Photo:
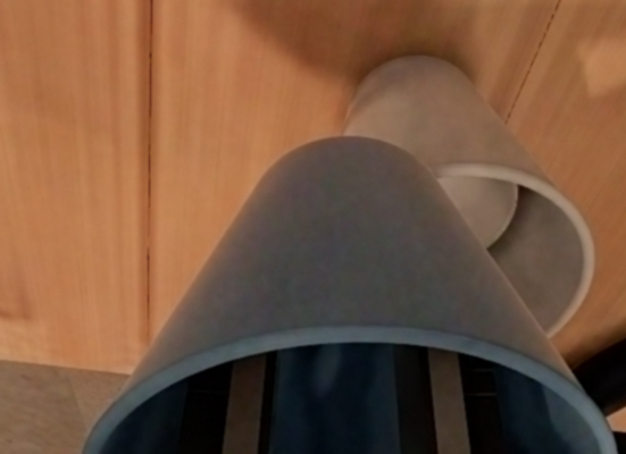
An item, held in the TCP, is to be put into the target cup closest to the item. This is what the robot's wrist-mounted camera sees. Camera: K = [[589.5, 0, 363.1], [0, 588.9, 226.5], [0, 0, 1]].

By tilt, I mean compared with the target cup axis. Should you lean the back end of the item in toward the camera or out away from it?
away
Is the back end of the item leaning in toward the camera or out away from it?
toward
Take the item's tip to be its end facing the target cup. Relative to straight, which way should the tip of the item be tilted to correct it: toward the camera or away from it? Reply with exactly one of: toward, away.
toward
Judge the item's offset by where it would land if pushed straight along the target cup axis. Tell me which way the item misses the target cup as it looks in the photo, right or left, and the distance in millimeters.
Left, 25 millimeters
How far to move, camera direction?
38 mm away from the camera.
